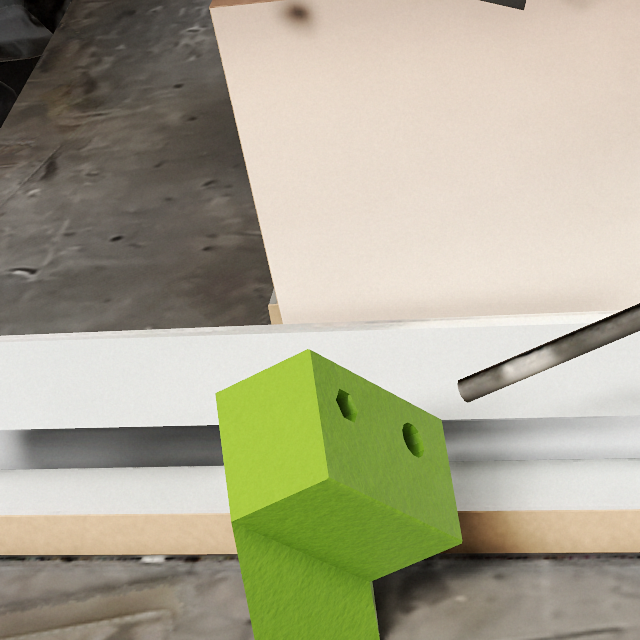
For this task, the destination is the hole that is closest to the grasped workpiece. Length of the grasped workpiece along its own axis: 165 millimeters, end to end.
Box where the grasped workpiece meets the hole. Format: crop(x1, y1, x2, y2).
crop(320, 260, 590, 530)
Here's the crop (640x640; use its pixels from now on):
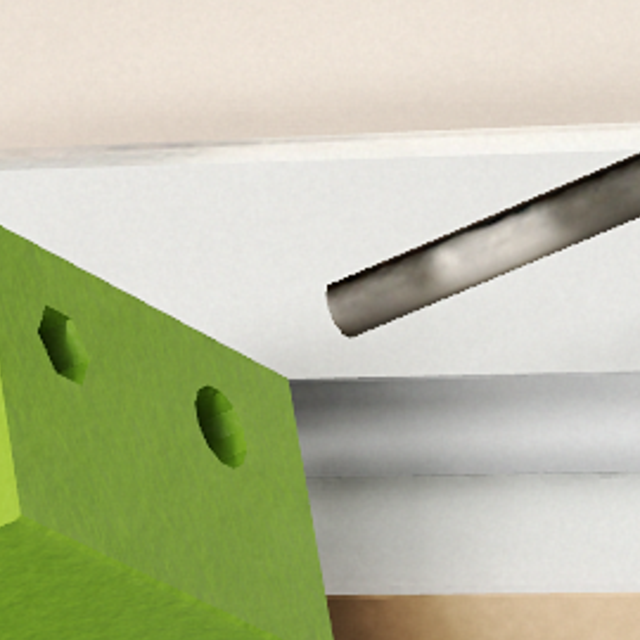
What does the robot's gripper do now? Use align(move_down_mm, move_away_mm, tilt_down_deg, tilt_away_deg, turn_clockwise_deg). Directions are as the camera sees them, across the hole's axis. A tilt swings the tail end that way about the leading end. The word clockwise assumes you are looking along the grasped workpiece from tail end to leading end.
align(6.5, 1.3, -1, -1, 0)
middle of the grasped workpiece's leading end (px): [341, 310]
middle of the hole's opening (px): [221, 426]
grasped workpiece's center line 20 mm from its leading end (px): [489, 248]
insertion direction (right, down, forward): [-0.79, 0.38, 0.47]
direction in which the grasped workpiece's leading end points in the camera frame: [-0.81, 0.37, 0.45]
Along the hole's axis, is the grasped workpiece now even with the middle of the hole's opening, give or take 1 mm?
no
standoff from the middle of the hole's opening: 21.1 mm
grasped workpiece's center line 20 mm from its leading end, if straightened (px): [485, 245]
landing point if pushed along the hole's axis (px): [193, 377]
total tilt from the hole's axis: 2°
